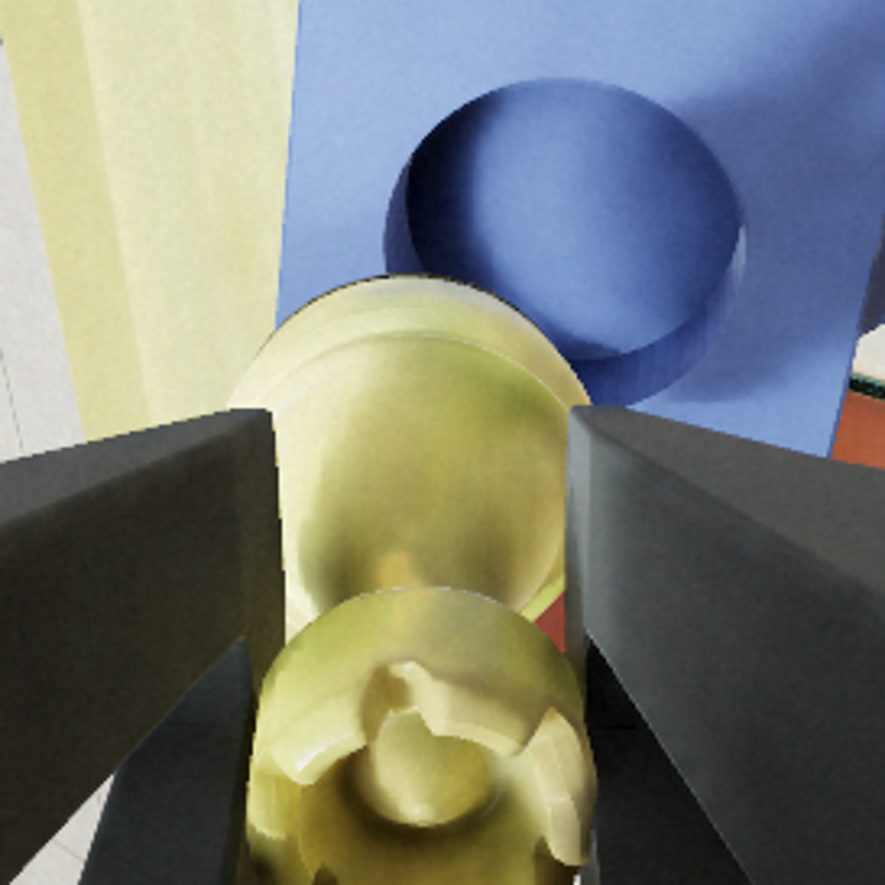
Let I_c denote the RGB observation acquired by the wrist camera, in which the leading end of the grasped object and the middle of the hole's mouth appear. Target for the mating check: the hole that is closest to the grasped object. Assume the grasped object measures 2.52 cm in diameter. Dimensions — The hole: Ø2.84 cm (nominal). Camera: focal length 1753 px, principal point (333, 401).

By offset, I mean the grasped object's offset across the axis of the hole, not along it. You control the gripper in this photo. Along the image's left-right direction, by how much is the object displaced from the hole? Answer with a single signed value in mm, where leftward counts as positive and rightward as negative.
+7.1 mm
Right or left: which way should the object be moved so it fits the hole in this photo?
right
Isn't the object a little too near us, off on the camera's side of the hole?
No
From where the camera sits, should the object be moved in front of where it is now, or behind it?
in front
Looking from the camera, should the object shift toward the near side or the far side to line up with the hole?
Near side
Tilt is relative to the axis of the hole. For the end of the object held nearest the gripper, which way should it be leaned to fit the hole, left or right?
left
